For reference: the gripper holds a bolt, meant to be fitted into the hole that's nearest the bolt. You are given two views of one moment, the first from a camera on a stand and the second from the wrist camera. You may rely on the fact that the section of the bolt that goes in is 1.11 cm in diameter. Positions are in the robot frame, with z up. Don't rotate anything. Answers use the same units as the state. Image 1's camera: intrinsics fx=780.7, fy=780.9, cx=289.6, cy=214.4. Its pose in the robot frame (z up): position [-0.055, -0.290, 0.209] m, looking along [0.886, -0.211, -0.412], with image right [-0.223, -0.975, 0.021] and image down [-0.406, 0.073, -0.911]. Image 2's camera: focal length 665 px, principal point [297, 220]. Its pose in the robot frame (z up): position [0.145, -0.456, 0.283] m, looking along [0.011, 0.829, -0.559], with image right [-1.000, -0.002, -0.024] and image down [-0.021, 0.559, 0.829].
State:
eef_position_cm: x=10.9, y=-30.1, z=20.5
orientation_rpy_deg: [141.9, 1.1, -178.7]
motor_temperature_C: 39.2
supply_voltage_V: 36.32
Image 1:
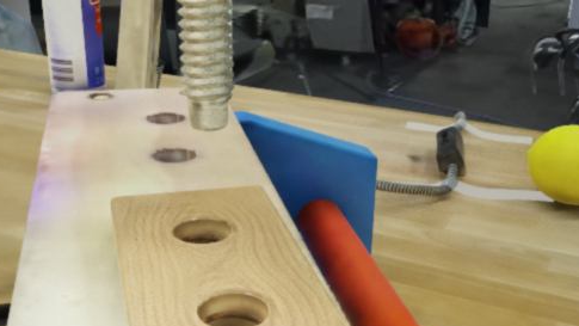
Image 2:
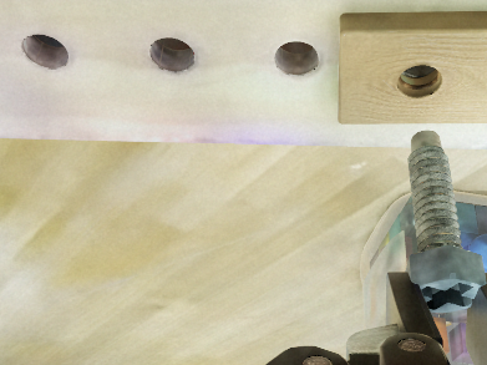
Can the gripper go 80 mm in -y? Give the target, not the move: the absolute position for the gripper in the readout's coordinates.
x=10.9, y=-38.1, z=20.5
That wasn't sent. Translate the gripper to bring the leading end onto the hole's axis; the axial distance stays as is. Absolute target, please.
x=10.8, y=-29.9, z=20.5
